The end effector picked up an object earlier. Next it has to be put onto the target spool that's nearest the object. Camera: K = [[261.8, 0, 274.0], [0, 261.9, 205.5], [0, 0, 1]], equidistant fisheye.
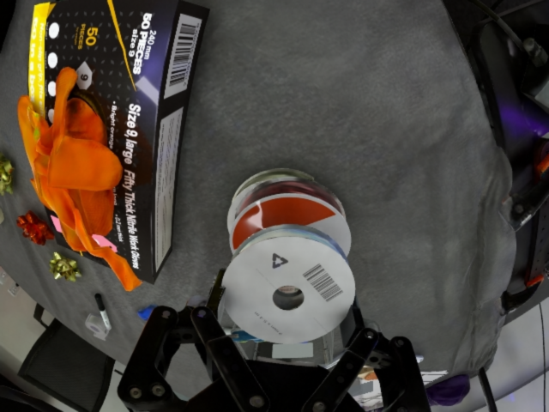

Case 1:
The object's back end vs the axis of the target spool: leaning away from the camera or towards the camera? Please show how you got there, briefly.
Leading end at [289, 281]
10 mm back along its center line: [289, 289]
If it were straight, that would be at [288, 292]
The difference has a component of 2.7 px towards the camera
At about 0.95 px/mm, that's 2.7 / 0.95 = 2.8 mm
Its back end leans asin(2.8 / 10) = 16° that way, so its leading end points away from the camera
Final answer: Towards
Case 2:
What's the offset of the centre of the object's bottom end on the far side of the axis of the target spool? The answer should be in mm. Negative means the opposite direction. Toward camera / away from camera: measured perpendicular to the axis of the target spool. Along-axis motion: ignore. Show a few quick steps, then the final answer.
Leading end at [289, 281], target spool at [290, 247]
Gap along the axis ≈ 40.8 mm
Pushed straight on, it lands at [289, 241]
Its miss has a component of 5.9 px towards the camera
Scale that way ≈ 0.94 px/mm
Offset = 5.9 / 0.94 = 6.3 mm
Final answer: -6.3
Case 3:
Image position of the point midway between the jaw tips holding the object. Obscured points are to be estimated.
[286, 280]
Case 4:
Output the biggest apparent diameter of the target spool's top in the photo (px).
122
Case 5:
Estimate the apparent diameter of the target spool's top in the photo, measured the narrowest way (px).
91
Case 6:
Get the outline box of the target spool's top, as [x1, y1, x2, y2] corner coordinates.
[229, 194, 351, 286]
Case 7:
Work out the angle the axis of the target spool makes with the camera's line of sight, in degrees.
42
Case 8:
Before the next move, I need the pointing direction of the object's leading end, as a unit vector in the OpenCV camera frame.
[0.04, -0.29, 0.96]
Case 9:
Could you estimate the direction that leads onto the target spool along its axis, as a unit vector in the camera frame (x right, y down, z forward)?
[0.06, -0.55, 0.83]
